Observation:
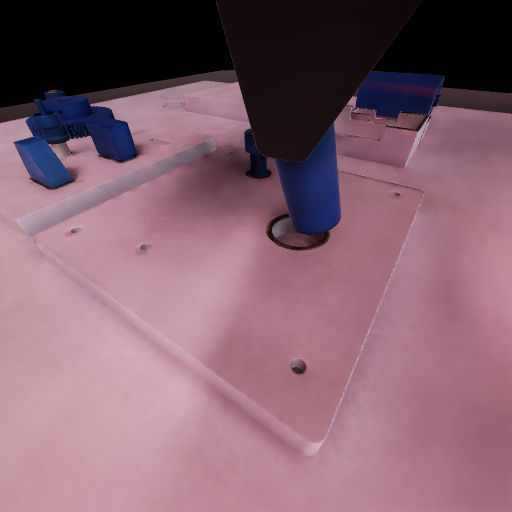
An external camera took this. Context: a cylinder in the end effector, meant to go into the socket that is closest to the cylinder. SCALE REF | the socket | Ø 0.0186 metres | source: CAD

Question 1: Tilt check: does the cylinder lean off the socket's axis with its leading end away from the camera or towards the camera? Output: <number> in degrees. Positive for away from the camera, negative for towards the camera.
+9
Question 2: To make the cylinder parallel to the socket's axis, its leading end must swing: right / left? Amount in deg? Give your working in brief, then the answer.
Leading end at (315, 218)
20 mm back along its center line: (305, 161)
If it were straight, that would be at (325, 155)
The difference has a component of 19.2 px left
At about 3.83 px/mm, that's 19.2 / 3.83 = 5.0 mm
Its rear end leans asin(5.0 / 20) = 14° that way, so its leading end points right
Answer: left, 14°
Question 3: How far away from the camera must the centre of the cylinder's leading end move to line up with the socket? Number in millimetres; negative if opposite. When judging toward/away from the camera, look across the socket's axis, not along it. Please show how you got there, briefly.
Leading end at (315, 218), socket at (298, 230)
Gap along the axis ≈ 8.6 mm
Pushed straight in, it lands at (312, 239)
Its miss has a component of 7.5 px towards the camera
Scale that way ≈ 1.72 px/mm
Offset = 7.5 / 1.72 = 4.4 mm
Answer: +4.4
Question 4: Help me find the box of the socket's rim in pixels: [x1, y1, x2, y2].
[271, 215, 324, 246]
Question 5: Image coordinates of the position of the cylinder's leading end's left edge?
(291, 220)
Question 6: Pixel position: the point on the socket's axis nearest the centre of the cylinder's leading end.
(300, 209)
